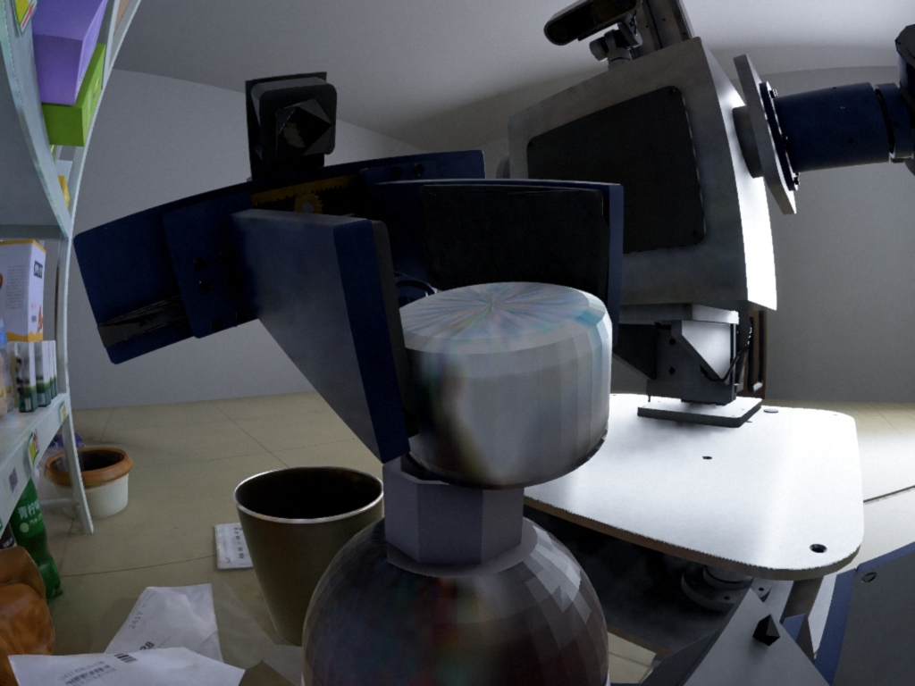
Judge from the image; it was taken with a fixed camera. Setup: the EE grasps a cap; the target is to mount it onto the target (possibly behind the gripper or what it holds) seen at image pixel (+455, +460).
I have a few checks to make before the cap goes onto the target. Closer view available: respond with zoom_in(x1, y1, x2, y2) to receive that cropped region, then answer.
zoom_in(310, 236, 760, 686)
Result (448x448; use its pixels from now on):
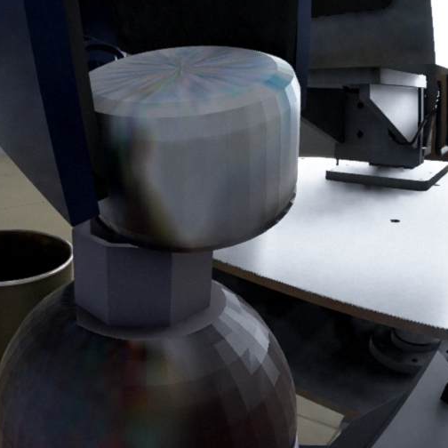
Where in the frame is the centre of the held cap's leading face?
(192,183)
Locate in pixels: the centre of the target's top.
(144,223)
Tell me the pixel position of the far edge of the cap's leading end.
(184,139)
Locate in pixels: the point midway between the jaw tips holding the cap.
(207,65)
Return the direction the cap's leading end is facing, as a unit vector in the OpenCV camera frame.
[0.12, 0.93, 0.35]
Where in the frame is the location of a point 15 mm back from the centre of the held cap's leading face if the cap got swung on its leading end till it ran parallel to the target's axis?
(192,85)
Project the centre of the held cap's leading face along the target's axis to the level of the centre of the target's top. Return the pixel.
(191,243)
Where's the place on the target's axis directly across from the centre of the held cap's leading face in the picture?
(143,171)
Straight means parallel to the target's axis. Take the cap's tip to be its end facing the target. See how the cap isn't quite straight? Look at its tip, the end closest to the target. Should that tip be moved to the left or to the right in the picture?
Left
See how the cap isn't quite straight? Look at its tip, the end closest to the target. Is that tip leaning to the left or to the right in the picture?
Right
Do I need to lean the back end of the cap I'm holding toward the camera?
No.
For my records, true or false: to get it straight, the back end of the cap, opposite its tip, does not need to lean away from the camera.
False
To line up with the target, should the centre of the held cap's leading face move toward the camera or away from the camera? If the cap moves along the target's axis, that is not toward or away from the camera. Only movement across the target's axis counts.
Away
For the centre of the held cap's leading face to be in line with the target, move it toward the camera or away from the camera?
Away
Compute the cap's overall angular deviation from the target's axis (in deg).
20°
